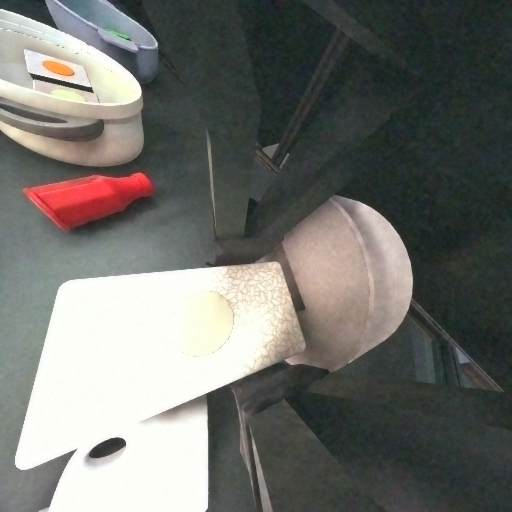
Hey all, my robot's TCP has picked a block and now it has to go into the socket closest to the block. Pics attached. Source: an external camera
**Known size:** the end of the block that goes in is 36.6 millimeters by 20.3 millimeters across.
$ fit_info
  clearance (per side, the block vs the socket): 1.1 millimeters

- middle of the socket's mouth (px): (277, 275)
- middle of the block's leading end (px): (281, 304)
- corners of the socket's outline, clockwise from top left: (277, 231), (305, 309), (277, 317), (258, 253)
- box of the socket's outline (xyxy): [258, 231, 305, 317]
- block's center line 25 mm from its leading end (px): (228, 316)
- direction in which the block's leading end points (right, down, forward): [0.91, -0.06, 0.41]
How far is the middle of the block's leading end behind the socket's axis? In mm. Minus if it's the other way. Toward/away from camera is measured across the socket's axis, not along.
-3.1
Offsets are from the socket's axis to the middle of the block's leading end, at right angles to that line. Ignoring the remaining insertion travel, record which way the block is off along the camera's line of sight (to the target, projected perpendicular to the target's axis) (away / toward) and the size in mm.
Toward, 3.1 mm
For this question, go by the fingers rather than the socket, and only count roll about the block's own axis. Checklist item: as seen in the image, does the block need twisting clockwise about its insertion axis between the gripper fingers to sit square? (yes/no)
No
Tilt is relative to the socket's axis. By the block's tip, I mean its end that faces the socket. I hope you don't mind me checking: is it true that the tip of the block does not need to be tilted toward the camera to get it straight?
Yes
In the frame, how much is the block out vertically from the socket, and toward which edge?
14.2 mm, toward the bottom edge
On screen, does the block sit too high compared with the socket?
No
